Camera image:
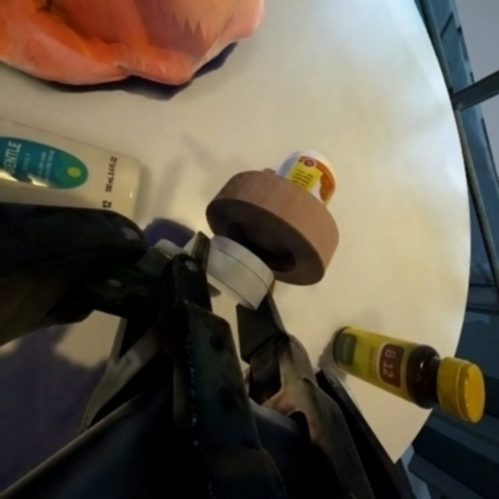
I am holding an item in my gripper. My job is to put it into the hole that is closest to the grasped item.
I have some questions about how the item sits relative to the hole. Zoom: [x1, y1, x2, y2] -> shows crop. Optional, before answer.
[180, 140, 330, 290]
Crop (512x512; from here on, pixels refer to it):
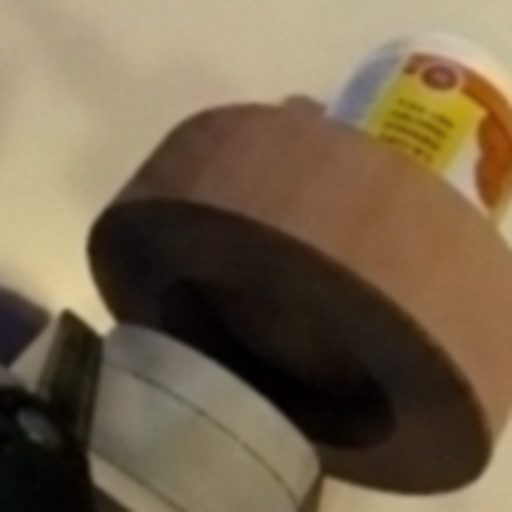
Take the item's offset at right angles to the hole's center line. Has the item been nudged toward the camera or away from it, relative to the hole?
Toward it
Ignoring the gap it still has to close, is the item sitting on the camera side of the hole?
Yes
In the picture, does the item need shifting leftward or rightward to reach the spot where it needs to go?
It needs shifting rightward.
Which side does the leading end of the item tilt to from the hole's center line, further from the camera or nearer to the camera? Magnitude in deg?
4° nearer
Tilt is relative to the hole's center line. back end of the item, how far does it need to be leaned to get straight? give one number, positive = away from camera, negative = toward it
-4°
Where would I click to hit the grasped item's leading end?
(210, 405)
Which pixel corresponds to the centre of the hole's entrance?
(270, 371)
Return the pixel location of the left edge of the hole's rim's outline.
(158, 298)
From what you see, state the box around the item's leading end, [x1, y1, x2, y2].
[108, 324, 319, 478]
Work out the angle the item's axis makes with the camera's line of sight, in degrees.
75
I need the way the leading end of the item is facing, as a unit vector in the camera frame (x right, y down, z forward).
[0.54, -0.78, 0.31]
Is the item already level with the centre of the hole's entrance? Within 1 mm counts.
no
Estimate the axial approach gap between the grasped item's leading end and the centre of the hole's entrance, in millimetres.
11.5
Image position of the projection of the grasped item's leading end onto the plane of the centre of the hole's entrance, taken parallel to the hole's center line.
(248, 348)
